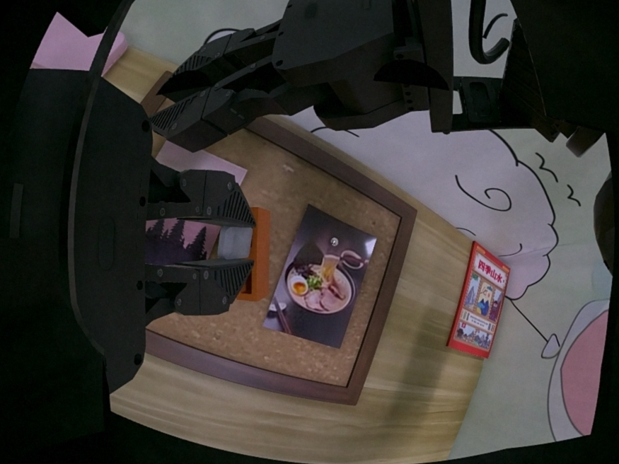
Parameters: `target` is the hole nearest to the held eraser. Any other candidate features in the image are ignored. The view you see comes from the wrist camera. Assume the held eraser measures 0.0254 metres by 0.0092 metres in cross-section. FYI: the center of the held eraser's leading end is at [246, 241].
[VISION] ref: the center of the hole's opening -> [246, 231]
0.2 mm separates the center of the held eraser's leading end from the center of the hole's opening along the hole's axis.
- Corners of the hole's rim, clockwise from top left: [241, 215], [252, 215], [251, 247], [240, 247]
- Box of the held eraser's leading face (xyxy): [239, 227, 253, 256]
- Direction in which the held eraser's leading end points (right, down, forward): [0.06, -0.03, 1.00]
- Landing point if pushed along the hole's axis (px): [246, 241]
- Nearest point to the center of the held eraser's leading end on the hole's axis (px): [246, 231]

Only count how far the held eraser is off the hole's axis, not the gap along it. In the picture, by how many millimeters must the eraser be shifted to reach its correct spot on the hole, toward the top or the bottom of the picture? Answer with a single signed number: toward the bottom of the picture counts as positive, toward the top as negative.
-8.8 mm

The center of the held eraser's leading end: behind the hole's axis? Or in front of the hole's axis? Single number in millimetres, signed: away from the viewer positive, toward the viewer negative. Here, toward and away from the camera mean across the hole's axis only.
-0.4

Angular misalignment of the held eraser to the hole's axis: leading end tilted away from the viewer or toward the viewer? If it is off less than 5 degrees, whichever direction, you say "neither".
neither

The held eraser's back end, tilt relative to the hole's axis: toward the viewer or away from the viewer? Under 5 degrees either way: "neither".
neither

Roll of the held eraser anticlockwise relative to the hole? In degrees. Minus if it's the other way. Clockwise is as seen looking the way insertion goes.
-8

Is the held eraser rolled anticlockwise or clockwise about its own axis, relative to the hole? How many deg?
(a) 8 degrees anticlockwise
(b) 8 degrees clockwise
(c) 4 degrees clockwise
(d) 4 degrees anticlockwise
b
